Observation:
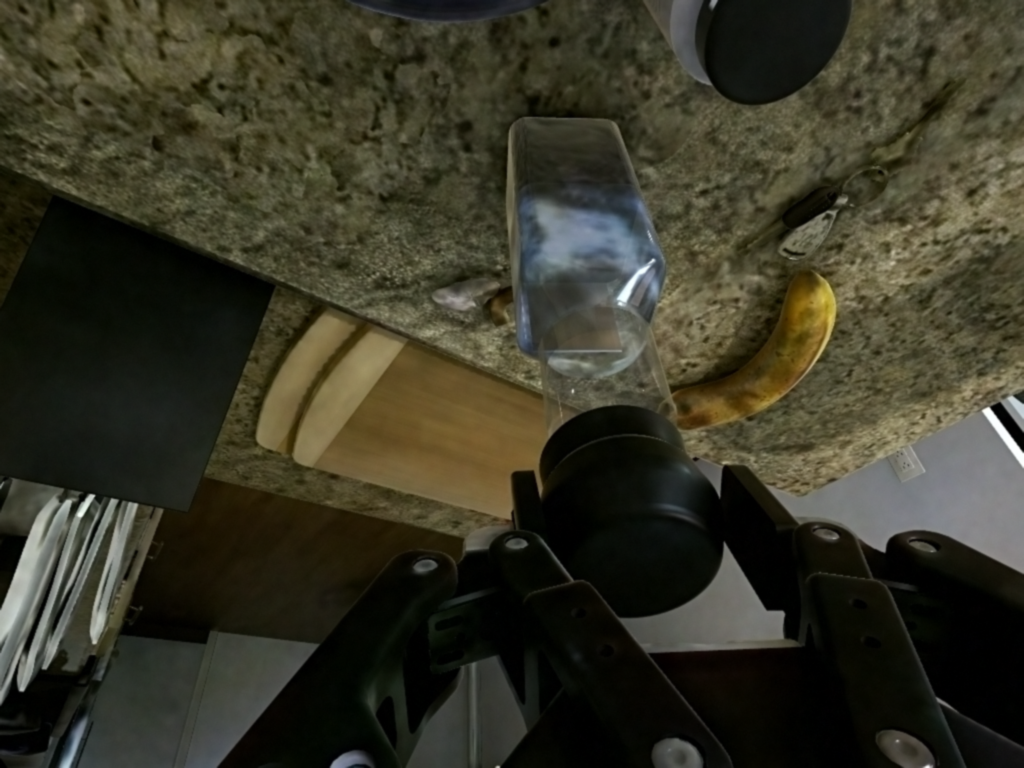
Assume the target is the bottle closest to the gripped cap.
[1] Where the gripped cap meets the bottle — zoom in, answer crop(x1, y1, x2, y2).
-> crop(450, 280, 770, 600)
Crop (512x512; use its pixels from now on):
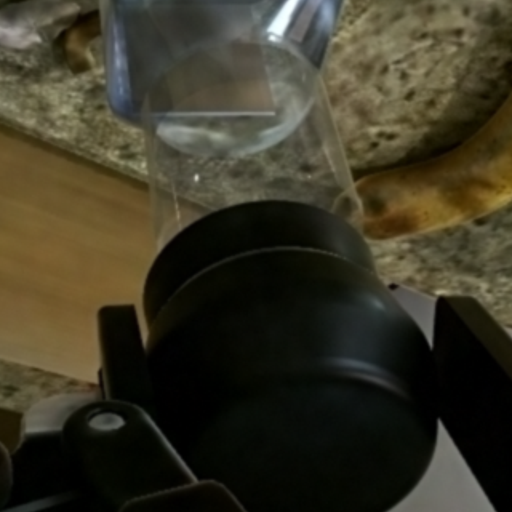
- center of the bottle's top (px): (260, 247)
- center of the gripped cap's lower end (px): (259, 294)
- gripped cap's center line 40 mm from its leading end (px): (300, 453)
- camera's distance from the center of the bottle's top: 19.6 cm
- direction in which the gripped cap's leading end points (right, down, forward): [-0.02, -0.54, 0.84]
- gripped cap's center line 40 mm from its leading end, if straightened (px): (297, 490)
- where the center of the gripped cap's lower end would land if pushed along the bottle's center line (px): (250, 248)
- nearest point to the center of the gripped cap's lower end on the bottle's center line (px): (269, 293)
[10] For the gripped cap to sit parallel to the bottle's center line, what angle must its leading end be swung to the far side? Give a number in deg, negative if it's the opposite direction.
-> -17
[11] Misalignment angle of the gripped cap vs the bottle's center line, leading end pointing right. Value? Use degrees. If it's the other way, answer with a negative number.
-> -3
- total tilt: 17°
